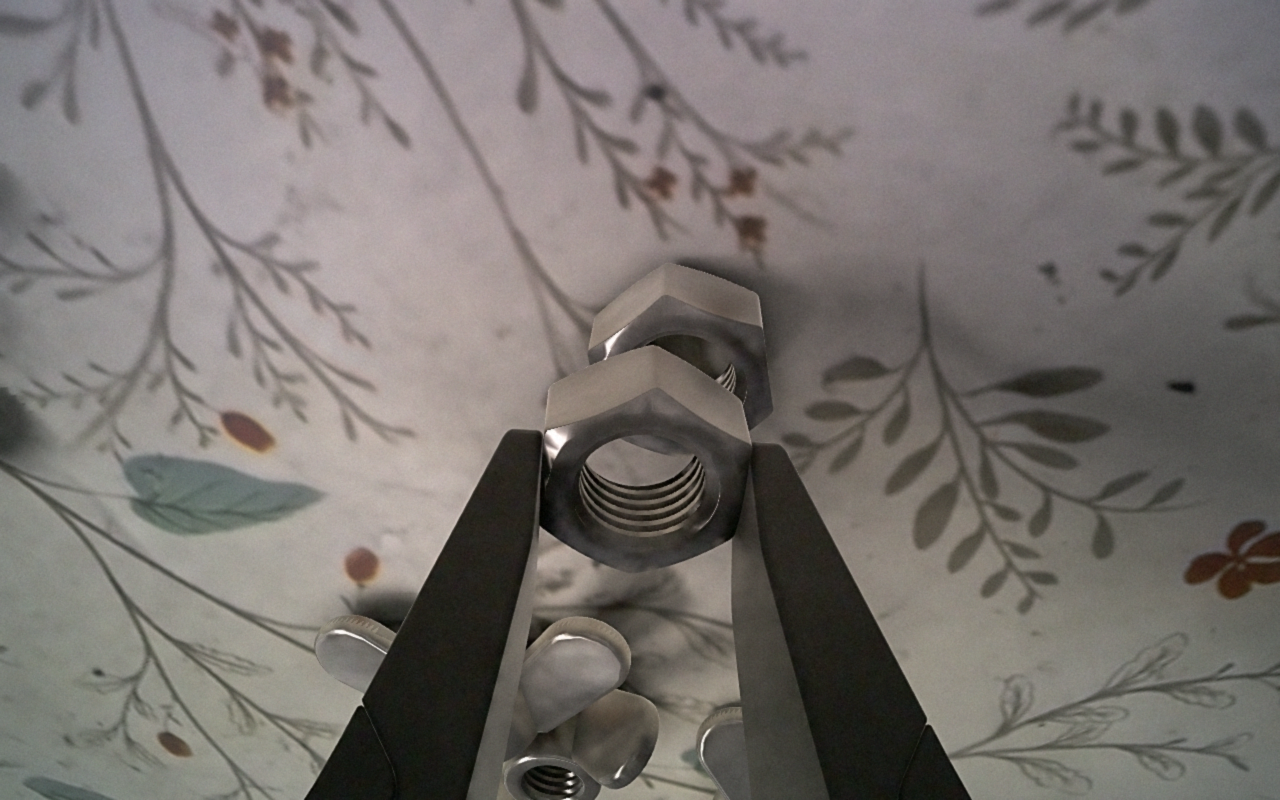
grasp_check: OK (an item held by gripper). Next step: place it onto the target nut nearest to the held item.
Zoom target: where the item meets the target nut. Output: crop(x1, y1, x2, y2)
crop(400, 170, 880, 650)
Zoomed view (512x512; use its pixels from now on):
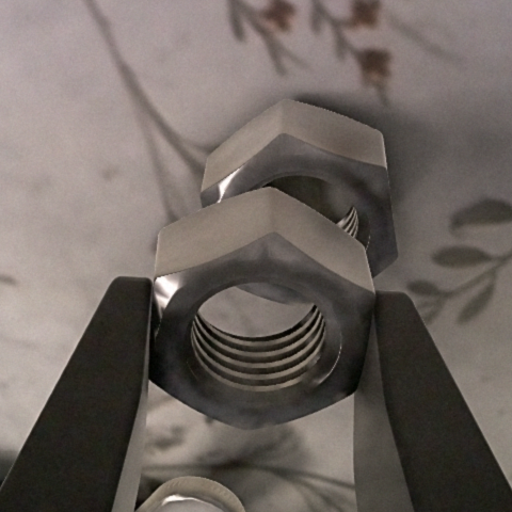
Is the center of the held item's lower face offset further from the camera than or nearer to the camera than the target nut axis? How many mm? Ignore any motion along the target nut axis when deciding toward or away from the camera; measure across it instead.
Further, 1 mm
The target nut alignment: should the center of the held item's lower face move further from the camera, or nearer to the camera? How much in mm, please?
Nearer, 1 mm
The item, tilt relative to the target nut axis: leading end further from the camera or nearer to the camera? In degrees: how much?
Further, 2°
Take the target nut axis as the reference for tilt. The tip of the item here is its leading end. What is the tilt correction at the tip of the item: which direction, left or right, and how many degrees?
Right, 5°
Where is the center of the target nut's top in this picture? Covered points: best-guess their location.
(299, 232)
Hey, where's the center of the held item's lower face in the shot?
(256, 281)
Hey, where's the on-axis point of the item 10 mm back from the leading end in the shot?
(259, 333)
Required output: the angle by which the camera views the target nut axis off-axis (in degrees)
32°
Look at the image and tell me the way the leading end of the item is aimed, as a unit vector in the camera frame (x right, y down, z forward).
[-0.03, -0.53, 0.85]
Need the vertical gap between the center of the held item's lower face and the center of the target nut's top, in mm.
10 mm
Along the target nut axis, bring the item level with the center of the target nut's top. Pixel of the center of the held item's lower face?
(260, 233)
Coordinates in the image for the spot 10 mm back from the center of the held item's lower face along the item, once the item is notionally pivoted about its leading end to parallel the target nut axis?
(251, 335)
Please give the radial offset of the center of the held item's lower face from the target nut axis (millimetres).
5 mm
